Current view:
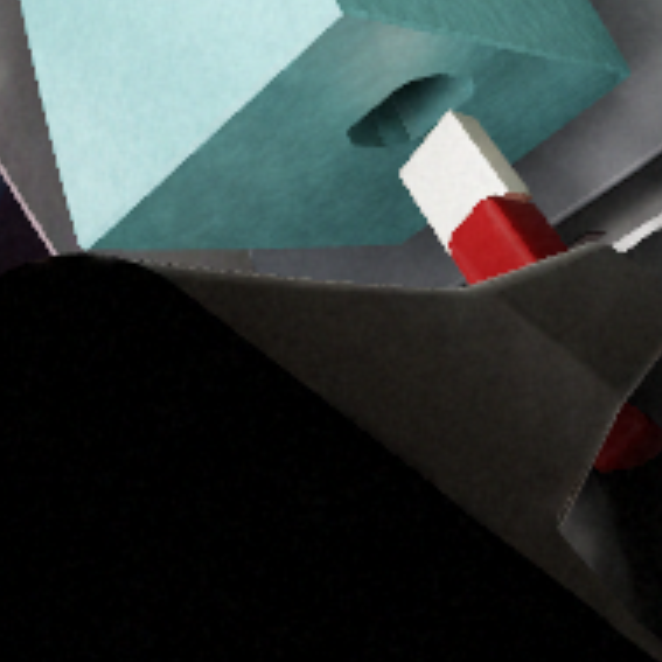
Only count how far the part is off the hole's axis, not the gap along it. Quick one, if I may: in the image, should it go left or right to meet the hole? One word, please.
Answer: left
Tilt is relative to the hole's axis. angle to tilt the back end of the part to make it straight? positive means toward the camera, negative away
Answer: -16.4°
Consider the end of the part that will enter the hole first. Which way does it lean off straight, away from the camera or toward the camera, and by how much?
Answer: Away from the camera, 16.4°
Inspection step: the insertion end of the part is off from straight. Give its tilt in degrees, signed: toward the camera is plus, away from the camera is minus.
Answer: -16.4°
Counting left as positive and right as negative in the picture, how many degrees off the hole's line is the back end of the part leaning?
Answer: -6.9°
